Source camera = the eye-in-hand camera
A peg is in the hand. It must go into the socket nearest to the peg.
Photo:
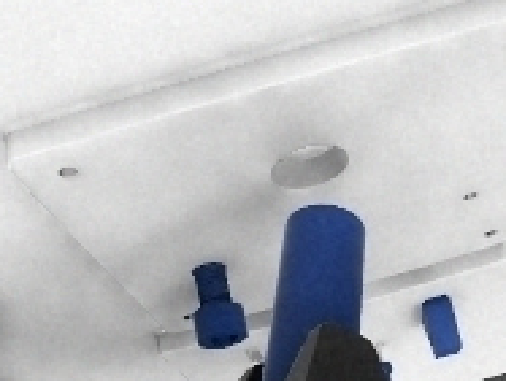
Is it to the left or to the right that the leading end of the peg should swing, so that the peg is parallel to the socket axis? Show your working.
Leading end at (325, 229)
20 mm back along its center line: (316, 313)
If it were straight, that would be at (350, 323)
The difference has a component of 29.5 px to the left
At about 5.47 px/mm, that's 29.5 / 5.47 = 5.4 mm
Its rear end leans asin(5.4 / 20) = 16° that way, so its leading end points to the right
Answer: left
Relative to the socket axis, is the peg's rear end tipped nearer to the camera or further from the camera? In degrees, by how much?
nearer, 17°
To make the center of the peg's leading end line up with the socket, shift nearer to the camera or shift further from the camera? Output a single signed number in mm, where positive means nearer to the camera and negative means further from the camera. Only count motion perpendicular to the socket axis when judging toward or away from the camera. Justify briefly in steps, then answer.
Leading end at (325, 229), socket at (309, 168)
Gap along the axis ≈ 17.7 mm
Pushed straight in, it lands at (304, 154)
Its miss has a component of 14.3 px nearer to the camera
Scale that way ≈ 2.36 px/mm
Offset = 14.3 / 2.36 = 6.1 mm
Answer: -6.1
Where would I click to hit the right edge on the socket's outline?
(348, 157)
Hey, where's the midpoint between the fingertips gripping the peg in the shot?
(307, 349)
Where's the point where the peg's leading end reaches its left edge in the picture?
(285, 232)
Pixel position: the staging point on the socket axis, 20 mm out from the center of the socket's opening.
(332, 251)
